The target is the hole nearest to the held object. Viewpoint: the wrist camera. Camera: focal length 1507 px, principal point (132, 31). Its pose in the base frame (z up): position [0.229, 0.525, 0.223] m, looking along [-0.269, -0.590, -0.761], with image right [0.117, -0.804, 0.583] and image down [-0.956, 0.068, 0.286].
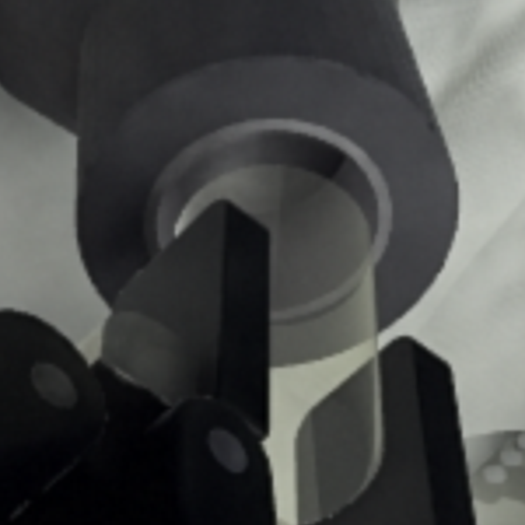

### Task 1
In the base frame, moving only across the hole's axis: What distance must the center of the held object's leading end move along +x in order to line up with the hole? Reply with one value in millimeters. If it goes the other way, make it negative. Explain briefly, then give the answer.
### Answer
Move right ≈ -0.1 mm, along [0.28, -0.76, 0.58]
Move to the far side ≈ -0.5 mm, along [-0.93, -0.36, -0.02]
x: -0.1 × 0.28 + -0.5 × -0.93 = 0.4 mm
=> 0.4
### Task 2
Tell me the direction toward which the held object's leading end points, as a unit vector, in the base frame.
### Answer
[0.22, -0.62, -0.75]
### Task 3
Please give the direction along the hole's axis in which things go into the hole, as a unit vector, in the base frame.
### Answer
[0.22, -0.54, -0.81]
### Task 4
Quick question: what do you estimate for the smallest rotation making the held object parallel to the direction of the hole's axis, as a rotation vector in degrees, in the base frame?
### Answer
[6, 1, 1]
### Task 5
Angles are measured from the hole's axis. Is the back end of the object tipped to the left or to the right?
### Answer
left
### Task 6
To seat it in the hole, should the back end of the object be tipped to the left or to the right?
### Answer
right
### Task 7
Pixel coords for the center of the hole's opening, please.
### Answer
(267, 223)
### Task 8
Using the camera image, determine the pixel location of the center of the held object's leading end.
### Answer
(272, 247)
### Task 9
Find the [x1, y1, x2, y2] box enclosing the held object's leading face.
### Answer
[174, 165, 371, 325]
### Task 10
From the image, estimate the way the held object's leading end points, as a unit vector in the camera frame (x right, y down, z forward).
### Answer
[0.09, -0.47, 0.88]
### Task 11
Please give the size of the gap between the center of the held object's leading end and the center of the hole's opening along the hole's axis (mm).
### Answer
4.8
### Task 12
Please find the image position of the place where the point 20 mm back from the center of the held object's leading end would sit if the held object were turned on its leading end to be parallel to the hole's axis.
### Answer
(288, 347)
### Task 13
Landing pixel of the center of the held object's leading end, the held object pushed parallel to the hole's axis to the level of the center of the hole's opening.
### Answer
(269, 226)
